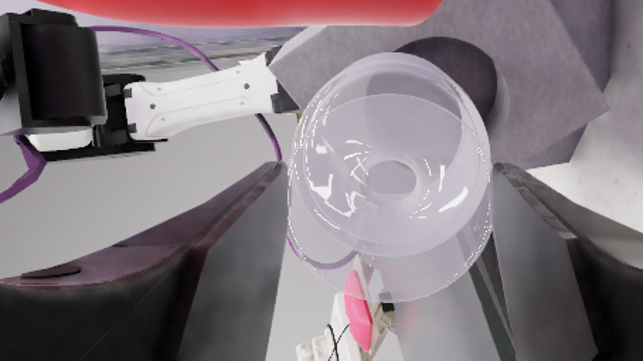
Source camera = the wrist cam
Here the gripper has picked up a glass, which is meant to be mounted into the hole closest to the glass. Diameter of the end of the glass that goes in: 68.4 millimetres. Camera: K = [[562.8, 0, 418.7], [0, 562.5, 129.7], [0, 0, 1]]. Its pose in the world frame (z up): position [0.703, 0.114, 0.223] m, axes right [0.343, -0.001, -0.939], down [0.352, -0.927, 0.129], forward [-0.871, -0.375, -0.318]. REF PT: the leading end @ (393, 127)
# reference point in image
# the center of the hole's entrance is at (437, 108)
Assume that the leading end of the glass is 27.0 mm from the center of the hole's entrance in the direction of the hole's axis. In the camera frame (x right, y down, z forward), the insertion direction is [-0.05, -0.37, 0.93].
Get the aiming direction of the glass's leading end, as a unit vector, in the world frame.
[-0.93, -0.20, -0.30]
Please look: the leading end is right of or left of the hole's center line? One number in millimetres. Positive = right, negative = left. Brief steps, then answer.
Leading end at (393, 127), hole at (437, 108)
Gap along the axis ≈ 27.0 mm
Pushed straight in, it lands at (392, 107)
Its miss has a component of 44.2 px left
Scale that way ≈ 1.99 px/mm
Offset = 44.2 / 1.99 = 22.2 mm
Final answer: -22.2
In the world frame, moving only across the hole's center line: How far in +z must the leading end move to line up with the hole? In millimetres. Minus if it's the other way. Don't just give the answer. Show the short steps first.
Move right ≈ 22.3 mm, along [0.29, 0.13, -0.95]
Move away from the camera ≈ 4.1 mm, along [0.04, -0.99, -0.12]
z: 22.3 × -0.95 + 4.1 × -0.12 = -21.7 mm
Final answer: -21.7
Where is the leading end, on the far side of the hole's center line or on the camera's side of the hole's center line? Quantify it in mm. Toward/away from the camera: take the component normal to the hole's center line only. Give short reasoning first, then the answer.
Leading end at (393, 127), hole at (437, 108)
Gap along the axis ≈ 27.0 mm
Pushed straight in, it lands at (392, 107)
Its miss has a component of 7.6 px towards the camera
Scale that way ≈ 1.87 px/mm
Offset = 7.6 / 1.87 = 4.1 mm
Final answer: Camera's side, 4.1 mm
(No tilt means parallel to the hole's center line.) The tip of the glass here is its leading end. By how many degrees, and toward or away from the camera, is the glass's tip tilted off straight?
12 degrees, away from the camera.
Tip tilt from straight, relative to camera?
12° away from the camera.
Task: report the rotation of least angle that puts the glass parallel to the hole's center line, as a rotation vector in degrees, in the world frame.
[3, 1, -11]
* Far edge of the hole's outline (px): (445, 173)
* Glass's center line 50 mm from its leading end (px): (392, 151)
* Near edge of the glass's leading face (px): (381, 52)
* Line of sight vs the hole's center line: 20 deg
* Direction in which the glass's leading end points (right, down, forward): [-0.04, -0.18, 0.98]
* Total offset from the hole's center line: 22.6 mm
